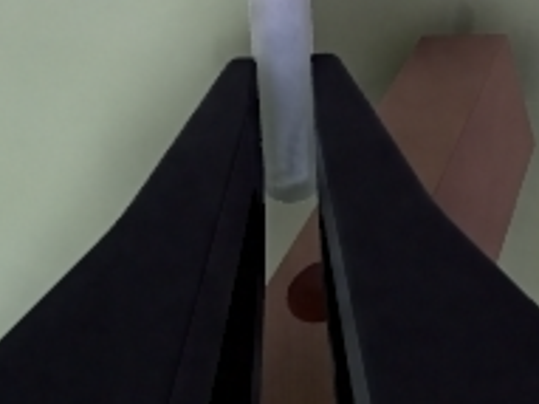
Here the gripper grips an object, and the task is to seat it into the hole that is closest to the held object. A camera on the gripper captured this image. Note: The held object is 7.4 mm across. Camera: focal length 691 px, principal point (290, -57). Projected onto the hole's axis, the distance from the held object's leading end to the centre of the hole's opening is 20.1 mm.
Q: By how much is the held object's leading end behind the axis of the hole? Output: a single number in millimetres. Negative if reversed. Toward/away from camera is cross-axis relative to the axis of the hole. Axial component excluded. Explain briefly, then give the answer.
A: Leading end at (292, 192), hole at (322, 289)
Gap along the axis ≈ 20.1 mm
Pushed straight in, it lands at (338, 306)
Its miss has a component of 22.0 px toward the viewer
Scale that way ≈ 5.53 px/mm
Offset = 22.0 / 5.53 = 4.0 mm
Answer: -4.0

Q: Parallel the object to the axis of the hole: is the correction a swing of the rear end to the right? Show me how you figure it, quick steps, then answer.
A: Leading end at (292, 192)
20 mm back along its center line: (282, 48)
If it were straight, that would be at (239, 62)
The difference has a component of 45.0 px to the right
At about 8.27 px/mm, that's 45.0 / 8.27 = 5.4 mm
Its rear end leans asin(5.4 / 20) = 16° that way, so its leading end points to the left
Answer: no

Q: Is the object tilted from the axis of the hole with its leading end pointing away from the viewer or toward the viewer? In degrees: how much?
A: 1 degree toward

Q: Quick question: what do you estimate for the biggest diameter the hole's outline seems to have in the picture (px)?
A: 77

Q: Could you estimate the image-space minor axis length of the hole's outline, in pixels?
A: 58

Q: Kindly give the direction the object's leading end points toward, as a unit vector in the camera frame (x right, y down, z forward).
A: [0.06, 0.97, 0.25]
